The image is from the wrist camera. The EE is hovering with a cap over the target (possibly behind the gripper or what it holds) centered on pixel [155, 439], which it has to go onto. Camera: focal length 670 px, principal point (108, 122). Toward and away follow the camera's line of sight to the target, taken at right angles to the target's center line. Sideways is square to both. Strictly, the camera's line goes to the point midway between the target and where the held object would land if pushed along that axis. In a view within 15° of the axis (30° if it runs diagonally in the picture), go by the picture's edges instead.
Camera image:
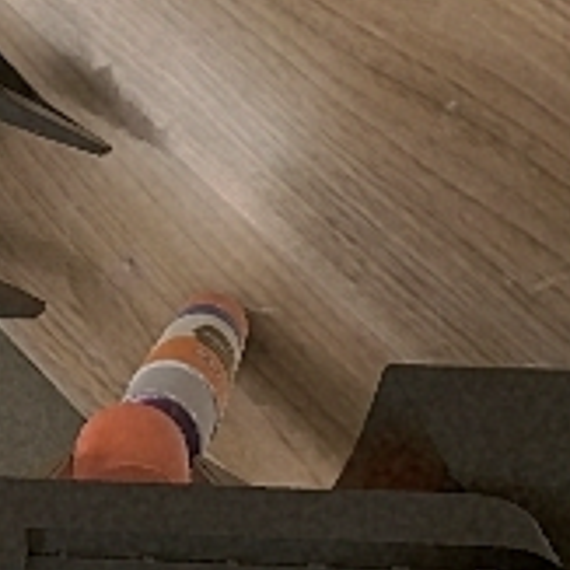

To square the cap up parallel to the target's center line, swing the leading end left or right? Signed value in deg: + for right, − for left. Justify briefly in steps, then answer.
Leading end at (131, 455)
10 mm back along its center line: (130, 481)
If it were straight, that would be at (119, 477)
The difference has a component of 12.4 px right
At about 4.61 px/mm, that's 12.4 / 4.61 = 2.7 mm
Its tail end leans asin(2.7 / 10) = 16° that way, so its leading end points left
Answer: +16
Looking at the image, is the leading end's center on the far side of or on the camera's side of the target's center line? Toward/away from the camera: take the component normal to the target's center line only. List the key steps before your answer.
Leading end at (131, 455), target at (155, 439)
Gap along the axis ≈ 9.0 mm
Pushed straight on, it lands at (140, 438)
Its miss has a component of 7.4 px away from the camera
Scale that way ≈ 3.7 px/mm
Offset = 7.4 / 3.7 = 2.0 mm
Answer: Far side
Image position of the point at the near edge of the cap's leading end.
(155, 407)
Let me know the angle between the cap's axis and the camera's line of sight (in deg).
31°
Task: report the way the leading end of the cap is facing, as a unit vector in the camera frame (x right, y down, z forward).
[0.03, -0.09, 1.00]
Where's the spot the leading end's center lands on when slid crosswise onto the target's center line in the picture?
(147, 457)
